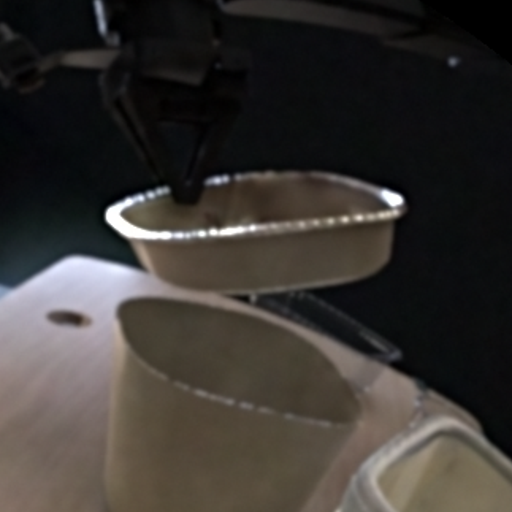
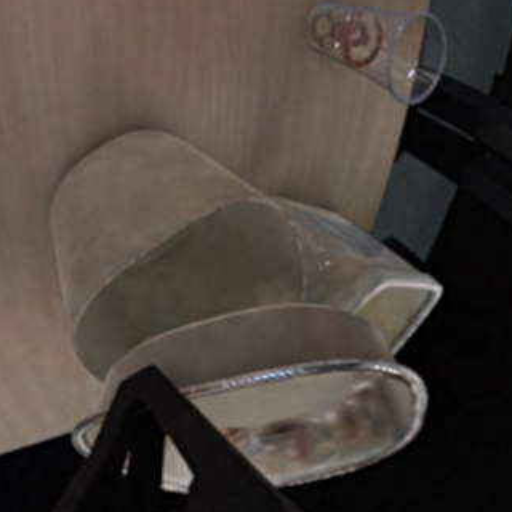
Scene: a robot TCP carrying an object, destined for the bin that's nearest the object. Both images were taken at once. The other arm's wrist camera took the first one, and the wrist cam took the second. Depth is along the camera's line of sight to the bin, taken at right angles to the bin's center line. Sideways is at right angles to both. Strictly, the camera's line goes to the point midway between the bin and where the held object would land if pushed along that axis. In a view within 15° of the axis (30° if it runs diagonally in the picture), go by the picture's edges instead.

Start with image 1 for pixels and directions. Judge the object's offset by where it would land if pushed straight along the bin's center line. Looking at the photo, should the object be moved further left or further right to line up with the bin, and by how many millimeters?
Further right, 4 mm
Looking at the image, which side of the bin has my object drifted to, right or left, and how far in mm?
Left, 4 mm
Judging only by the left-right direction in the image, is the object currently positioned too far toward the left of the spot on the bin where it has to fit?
Yes
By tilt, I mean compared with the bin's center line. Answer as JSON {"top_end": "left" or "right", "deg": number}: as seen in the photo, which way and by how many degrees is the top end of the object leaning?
{"top_end": "left", "deg": 24}
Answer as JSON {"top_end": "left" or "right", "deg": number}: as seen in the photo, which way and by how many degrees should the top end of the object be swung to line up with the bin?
{"top_end": "right", "deg": 24}
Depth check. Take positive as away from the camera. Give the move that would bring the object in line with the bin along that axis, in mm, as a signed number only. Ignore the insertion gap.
-12
